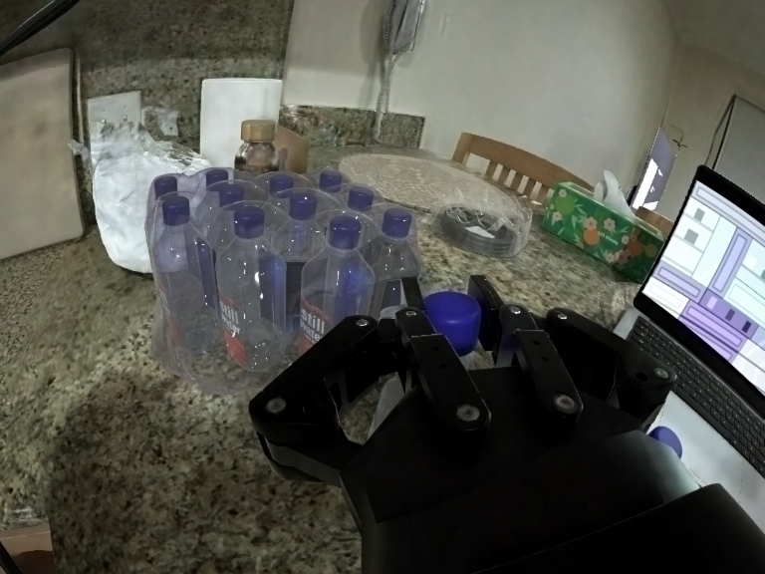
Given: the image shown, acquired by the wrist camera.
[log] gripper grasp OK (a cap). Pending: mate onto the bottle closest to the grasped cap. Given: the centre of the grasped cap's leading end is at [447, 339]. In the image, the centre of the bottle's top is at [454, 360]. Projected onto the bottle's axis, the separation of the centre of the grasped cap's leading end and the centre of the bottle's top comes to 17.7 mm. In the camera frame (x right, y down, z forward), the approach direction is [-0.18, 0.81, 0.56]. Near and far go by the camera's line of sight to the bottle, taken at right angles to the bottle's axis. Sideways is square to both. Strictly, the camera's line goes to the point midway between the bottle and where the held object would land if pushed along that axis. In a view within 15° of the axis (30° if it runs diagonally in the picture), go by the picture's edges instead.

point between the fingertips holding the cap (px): [441, 295]
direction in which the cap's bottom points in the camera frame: [0.04, 0.90, 0.44]
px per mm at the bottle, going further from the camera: 1.3
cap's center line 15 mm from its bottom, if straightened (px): [457, 316]
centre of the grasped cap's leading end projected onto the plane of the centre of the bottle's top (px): [437, 364]

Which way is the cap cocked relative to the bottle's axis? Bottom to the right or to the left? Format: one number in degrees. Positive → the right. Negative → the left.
+15.1

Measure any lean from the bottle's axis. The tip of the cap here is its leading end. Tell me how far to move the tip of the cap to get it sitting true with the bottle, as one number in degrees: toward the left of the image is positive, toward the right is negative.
15.1°

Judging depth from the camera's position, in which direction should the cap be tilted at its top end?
Toward the camera's position

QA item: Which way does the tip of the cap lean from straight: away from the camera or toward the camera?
The tip leans 2.5° toward the camera.

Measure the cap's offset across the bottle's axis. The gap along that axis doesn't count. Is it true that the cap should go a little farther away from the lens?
Yes

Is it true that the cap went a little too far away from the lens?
No
